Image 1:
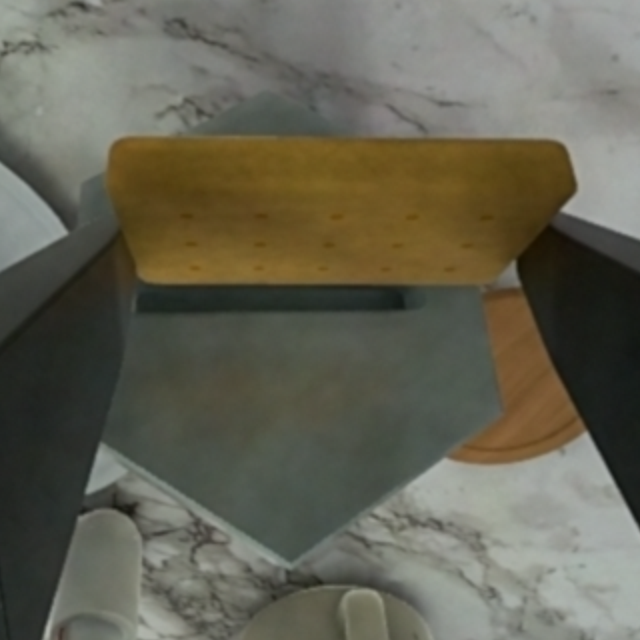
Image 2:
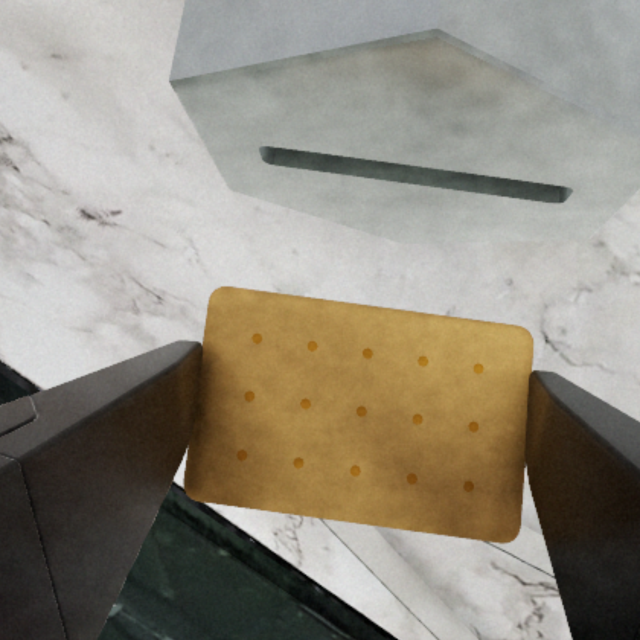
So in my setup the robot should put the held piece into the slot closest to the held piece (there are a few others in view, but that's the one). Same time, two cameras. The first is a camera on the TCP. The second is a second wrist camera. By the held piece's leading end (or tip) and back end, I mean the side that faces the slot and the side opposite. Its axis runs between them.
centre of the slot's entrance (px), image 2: (413, 175)
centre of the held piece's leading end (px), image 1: (315, 264)
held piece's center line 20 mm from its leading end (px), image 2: (357, 419)
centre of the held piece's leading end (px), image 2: (372, 307)
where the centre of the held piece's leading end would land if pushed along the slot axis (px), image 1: (298, 310)
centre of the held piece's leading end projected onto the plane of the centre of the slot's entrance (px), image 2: (393, 163)
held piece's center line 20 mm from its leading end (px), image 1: (332, 215)
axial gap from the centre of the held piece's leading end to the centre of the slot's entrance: 27.4 mm

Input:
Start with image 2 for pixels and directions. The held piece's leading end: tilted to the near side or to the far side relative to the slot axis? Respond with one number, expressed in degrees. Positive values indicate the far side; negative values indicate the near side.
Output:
-1.3
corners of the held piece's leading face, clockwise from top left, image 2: (211, 282), (534, 326), (525, 331), (220, 290)

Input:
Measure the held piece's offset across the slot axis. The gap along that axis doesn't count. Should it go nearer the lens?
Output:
No
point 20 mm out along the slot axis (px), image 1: (286, 255)

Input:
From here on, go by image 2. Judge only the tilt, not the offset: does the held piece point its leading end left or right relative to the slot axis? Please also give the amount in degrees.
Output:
0.5 deg left
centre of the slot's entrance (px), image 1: (277, 289)

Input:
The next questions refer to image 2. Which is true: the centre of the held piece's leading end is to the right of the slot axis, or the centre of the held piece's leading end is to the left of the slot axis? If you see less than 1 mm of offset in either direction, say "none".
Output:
left
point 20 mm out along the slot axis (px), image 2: (399, 276)
